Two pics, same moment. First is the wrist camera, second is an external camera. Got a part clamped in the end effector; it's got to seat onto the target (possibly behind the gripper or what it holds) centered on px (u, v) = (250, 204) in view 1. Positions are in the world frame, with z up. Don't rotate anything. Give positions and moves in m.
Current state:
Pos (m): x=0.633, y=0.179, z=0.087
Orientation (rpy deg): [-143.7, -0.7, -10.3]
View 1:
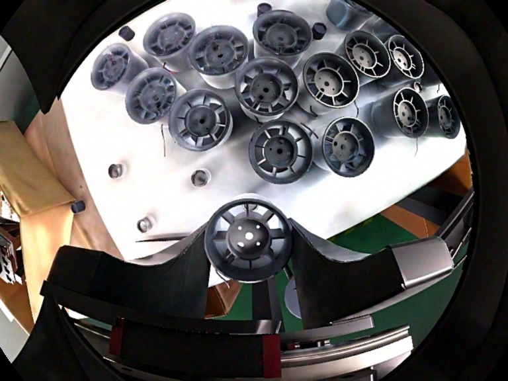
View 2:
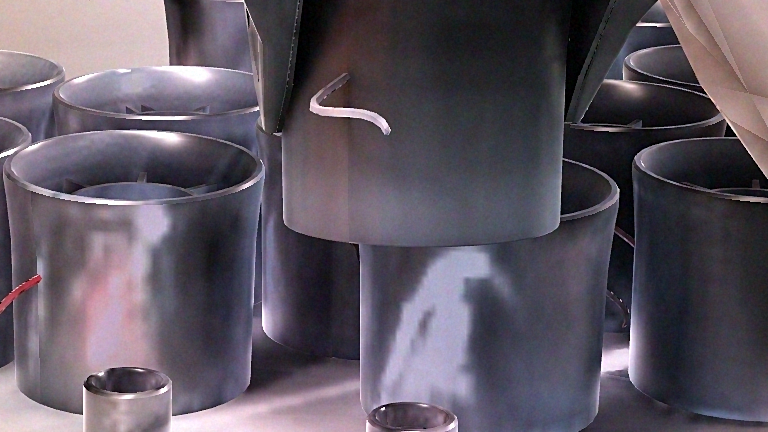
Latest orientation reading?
[-143.7, -0.7, -10.3]

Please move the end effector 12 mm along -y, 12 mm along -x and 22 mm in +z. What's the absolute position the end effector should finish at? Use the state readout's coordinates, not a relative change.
x=0.621, y=0.167, z=0.109
